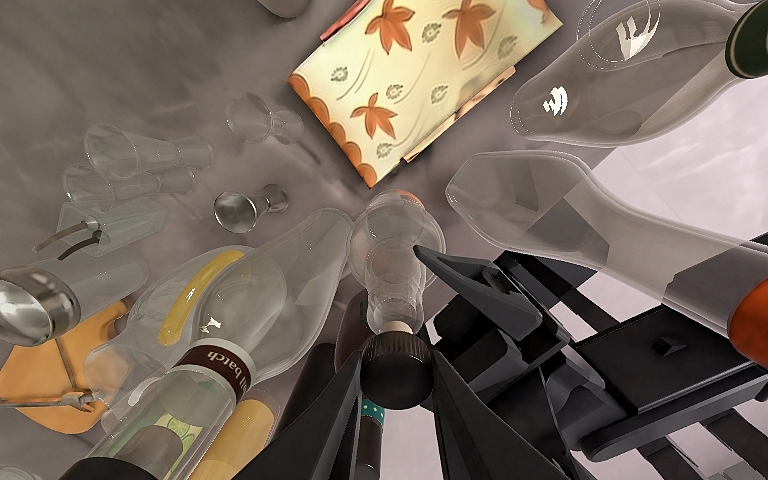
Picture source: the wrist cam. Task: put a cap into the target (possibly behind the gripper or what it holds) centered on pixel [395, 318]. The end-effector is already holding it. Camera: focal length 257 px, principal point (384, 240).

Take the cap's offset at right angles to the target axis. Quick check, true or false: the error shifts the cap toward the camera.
True
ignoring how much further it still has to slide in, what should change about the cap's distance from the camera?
make it farther
